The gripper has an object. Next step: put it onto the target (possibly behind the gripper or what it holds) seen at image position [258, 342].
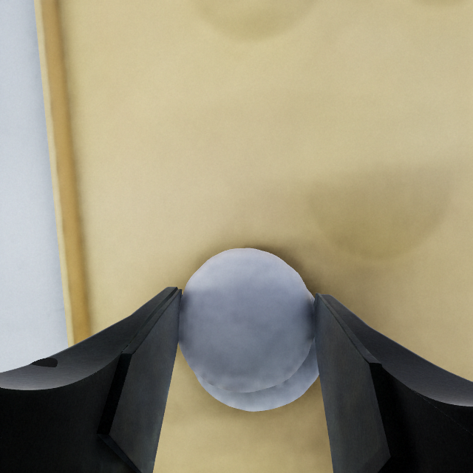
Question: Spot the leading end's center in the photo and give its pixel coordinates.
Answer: [245, 318]

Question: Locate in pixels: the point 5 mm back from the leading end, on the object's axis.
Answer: [245, 321]

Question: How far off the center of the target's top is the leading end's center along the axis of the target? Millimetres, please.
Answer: 1.4 mm

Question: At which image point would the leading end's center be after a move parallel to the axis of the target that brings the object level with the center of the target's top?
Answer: [245, 317]

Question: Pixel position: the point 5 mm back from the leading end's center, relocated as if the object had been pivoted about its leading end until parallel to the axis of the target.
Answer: [245, 321]

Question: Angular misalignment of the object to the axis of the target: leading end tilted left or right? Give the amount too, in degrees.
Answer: 2 deg left

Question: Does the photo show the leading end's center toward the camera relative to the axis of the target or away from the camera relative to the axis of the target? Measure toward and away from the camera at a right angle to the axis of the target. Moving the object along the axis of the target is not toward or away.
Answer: toward

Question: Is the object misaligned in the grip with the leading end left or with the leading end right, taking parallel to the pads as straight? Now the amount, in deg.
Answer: 2 deg left
